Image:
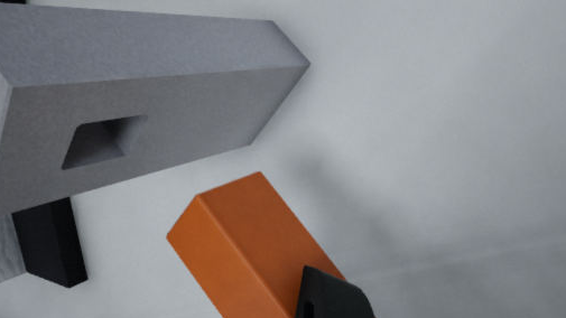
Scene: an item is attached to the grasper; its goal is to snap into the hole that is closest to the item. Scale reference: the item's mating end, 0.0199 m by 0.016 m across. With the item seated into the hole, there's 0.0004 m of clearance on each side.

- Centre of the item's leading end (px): [213, 201]
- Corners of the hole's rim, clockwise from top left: [77, 124], [150, 113], [129, 155], [59, 171]
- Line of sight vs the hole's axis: 61°
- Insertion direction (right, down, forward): [-0.62, -0.76, 0.19]
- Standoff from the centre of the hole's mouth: 34.3 mm
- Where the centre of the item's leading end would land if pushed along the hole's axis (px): [122, 85]
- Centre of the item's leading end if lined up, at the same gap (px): [184, 246]
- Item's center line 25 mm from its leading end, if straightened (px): [287, 296]
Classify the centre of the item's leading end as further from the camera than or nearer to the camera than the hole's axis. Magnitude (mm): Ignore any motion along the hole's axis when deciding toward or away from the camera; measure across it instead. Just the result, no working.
Nearer, 16.2 mm
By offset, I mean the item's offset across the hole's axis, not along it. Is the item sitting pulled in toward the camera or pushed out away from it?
Pulled in toward the camera, 16.2 mm.
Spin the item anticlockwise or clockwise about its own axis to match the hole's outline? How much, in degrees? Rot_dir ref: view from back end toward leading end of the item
Clockwise, 1°
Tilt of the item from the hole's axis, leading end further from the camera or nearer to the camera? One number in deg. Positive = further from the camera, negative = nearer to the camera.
-1
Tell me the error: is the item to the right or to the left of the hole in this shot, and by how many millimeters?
To the right, 11.0 millimeters
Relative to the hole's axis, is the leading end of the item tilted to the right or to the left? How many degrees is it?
Right, 1°
